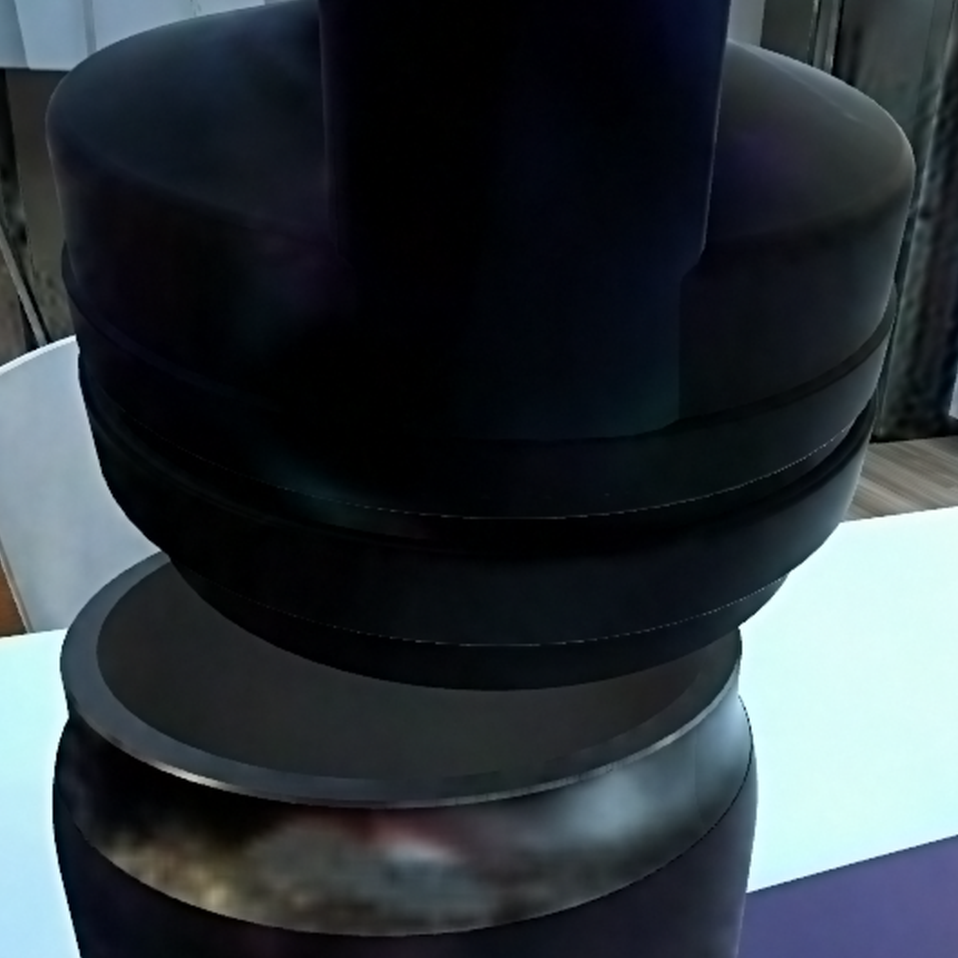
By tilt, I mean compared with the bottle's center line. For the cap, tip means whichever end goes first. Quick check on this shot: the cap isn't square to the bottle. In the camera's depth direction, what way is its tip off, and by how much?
Away from the camera, 13°
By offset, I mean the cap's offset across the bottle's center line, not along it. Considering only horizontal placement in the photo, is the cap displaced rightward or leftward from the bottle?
It's displaced rightward.
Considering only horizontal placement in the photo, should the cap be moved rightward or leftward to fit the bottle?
It should be moved leftward.
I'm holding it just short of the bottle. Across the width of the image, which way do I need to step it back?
To the left.
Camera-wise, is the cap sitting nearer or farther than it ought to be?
nearer
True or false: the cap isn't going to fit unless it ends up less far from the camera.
False
